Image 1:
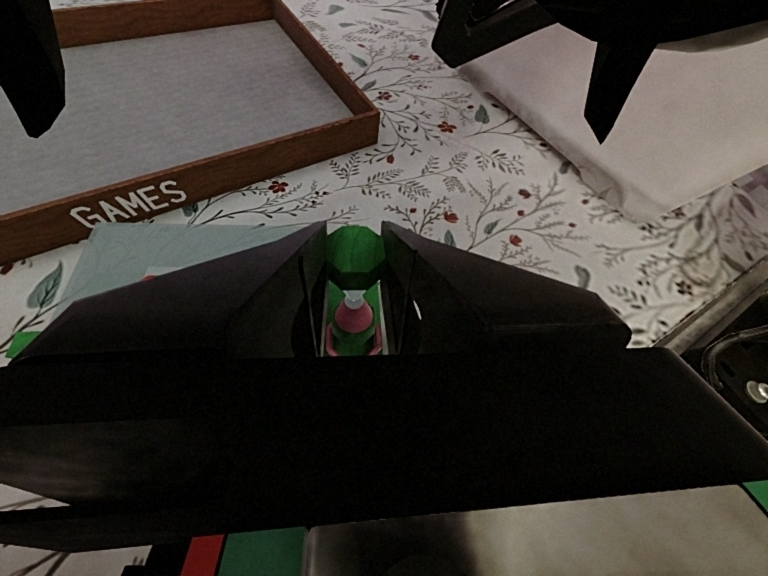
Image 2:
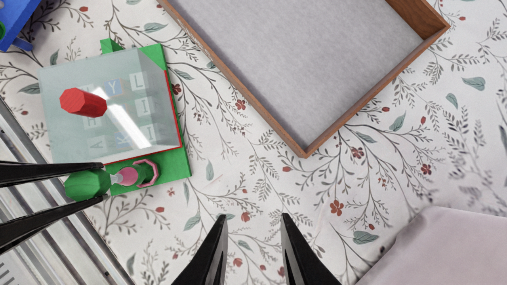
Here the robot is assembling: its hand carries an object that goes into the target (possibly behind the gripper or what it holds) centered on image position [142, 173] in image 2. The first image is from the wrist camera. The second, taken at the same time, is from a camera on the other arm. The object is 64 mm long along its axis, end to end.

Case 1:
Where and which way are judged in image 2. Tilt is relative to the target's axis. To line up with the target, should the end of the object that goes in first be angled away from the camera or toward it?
toward

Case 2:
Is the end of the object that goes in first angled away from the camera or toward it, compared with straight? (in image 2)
away

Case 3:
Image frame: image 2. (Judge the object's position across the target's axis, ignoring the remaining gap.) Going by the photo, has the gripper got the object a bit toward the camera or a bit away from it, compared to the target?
A bit toward the camera, 2.3 mm.

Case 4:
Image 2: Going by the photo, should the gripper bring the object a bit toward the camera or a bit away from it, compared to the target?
A bit away from the camera, 2.3 mm.

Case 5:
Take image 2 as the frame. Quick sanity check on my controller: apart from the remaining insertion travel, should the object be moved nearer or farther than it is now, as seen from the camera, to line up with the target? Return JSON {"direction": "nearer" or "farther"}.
{"direction": "farther"}
